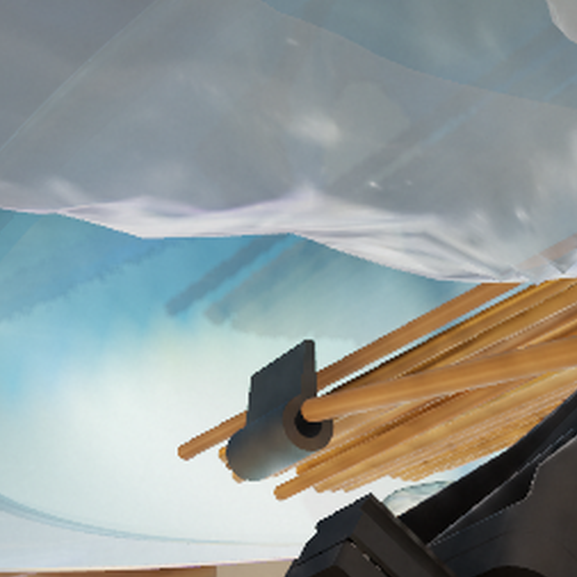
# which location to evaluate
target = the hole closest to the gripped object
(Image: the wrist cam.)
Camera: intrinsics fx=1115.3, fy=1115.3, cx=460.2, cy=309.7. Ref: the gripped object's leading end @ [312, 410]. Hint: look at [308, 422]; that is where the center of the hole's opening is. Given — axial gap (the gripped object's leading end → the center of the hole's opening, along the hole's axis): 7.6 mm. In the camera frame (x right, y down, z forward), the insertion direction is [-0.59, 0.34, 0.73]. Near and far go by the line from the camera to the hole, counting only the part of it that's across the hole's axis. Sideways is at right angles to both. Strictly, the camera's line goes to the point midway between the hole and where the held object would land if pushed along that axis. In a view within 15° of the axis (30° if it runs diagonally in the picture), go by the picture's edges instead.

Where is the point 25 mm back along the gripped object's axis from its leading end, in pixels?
[347, 402]
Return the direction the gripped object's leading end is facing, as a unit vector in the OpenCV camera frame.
[-0.51, 0.17, 0.84]
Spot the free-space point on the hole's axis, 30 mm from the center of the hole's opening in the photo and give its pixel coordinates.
[359, 394]
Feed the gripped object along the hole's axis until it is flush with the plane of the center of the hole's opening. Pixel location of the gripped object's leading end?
[299, 417]
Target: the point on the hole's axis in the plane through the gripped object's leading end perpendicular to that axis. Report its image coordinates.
[320, 416]
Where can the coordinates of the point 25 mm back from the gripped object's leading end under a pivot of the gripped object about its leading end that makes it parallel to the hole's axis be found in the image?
[355, 385]
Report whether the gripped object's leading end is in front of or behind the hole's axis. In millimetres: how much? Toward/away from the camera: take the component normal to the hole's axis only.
1.7 mm in front
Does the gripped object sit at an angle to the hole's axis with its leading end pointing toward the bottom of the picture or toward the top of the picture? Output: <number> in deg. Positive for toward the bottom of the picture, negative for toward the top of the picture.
-7
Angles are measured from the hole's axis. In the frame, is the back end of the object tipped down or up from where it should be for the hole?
down
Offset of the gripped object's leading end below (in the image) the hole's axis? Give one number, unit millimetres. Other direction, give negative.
-2.8
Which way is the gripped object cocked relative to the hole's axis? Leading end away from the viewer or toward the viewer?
Away
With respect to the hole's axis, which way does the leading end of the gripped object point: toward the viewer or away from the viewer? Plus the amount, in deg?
11 degrees away
